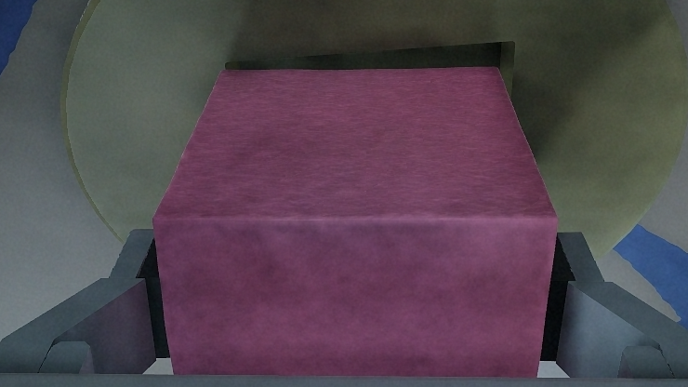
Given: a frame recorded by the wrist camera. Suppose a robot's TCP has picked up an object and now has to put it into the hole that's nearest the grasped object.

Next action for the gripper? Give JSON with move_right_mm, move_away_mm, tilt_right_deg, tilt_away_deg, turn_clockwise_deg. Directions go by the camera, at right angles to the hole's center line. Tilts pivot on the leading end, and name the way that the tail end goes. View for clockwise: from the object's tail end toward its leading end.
{"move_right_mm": 4.2, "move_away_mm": 0.4, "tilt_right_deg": 0, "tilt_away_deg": 15, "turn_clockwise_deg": -4}
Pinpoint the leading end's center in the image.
(356,187)
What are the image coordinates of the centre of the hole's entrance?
(374,158)
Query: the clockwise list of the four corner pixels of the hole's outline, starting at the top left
(219,60), (515,41), (501,238), (262,252)
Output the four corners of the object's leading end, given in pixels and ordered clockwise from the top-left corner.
(215,66), (498,65), (479,293), (235,294)
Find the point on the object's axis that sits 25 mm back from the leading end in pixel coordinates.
(357,253)
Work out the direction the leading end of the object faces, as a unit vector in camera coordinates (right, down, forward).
[0.01, -0.44, 0.90]
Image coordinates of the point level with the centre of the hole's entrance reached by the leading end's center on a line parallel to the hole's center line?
(356,158)
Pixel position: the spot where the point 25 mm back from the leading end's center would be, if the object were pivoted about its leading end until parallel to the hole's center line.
(358,277)
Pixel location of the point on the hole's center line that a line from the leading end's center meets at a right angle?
(375,188)
